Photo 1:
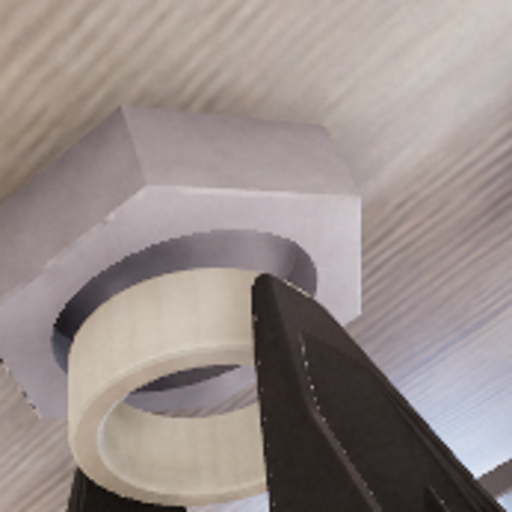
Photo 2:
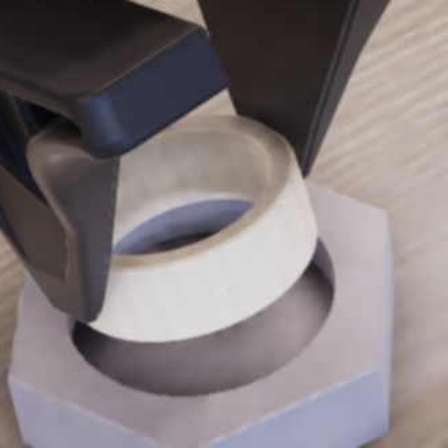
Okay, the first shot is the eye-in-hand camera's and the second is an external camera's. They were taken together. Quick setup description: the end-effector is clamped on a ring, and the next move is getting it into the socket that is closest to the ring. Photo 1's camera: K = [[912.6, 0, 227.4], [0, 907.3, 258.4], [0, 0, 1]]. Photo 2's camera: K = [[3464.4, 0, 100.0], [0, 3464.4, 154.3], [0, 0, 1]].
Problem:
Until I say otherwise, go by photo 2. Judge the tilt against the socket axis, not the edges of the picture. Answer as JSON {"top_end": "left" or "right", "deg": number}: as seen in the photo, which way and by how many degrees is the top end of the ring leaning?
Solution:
{"top_end": "left", "deg": 6}

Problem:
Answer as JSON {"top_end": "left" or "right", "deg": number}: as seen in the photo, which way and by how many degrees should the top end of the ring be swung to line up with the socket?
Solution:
{"top_end": "right", "deg": 6}

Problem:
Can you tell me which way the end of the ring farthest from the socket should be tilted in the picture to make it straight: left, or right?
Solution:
Right

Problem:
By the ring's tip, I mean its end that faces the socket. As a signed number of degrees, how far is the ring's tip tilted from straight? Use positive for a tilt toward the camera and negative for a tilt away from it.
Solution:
+11°
